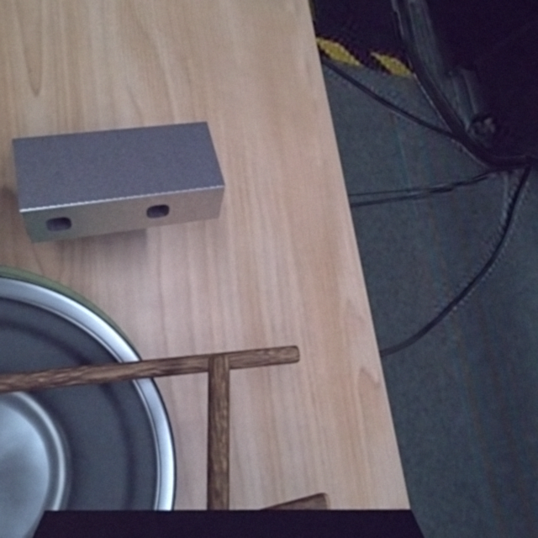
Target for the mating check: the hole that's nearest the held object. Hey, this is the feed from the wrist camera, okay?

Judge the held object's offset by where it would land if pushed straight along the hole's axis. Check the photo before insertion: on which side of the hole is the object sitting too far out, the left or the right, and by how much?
The right, 9.6 mm

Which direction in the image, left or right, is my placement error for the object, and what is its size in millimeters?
Right, 9.6 mm

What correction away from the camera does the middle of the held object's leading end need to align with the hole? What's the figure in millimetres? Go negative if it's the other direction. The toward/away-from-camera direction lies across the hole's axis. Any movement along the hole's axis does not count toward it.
9.0

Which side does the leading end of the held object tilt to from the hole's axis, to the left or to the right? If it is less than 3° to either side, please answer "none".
Right

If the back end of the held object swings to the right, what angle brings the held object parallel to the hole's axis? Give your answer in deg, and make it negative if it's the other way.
14

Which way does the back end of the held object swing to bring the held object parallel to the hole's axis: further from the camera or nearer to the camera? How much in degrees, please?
Further, 1°
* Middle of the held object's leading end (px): (218, 358)
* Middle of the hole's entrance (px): (158, 211)
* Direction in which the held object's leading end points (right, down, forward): [-0.03, -0.89, 0.45]

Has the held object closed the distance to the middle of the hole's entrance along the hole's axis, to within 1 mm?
No
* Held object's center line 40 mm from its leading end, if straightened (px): (247, 476)
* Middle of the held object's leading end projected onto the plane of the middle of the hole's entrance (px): (178, 194)
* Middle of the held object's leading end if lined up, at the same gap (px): (193, 372)
